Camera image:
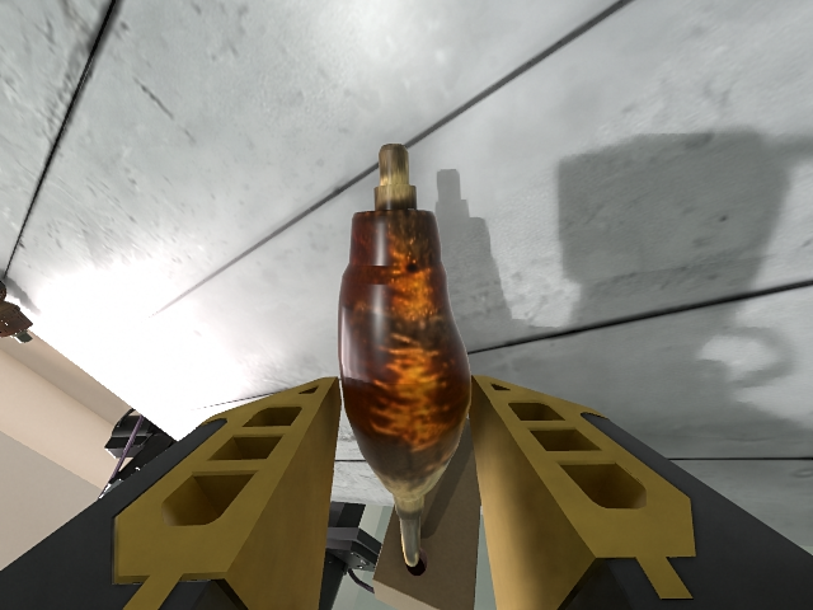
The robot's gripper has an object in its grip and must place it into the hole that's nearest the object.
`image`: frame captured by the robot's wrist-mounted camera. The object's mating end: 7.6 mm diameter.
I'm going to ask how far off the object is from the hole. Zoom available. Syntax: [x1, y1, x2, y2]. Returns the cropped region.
[340, 460, 470, 590]
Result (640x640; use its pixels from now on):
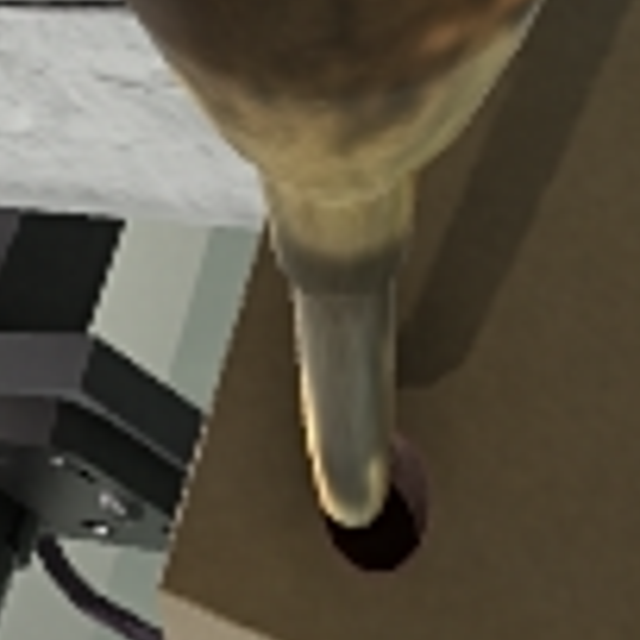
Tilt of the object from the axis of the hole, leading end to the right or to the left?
Right
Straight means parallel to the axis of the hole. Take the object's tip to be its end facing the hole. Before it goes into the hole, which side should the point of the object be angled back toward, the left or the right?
It should be angled back toward the left.
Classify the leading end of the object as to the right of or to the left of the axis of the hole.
Left
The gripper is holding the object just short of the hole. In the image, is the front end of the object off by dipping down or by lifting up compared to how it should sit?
down
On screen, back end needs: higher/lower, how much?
Lower, 18°
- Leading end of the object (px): [353, 491]
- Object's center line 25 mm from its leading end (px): [339, 269]
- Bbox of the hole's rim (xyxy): [322, 427, 429, 572]
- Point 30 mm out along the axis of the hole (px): [394, 381]
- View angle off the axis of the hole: 12°
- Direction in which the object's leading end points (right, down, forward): [0.05, 0.96, 0.28]
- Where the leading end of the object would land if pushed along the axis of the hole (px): [352, 502]
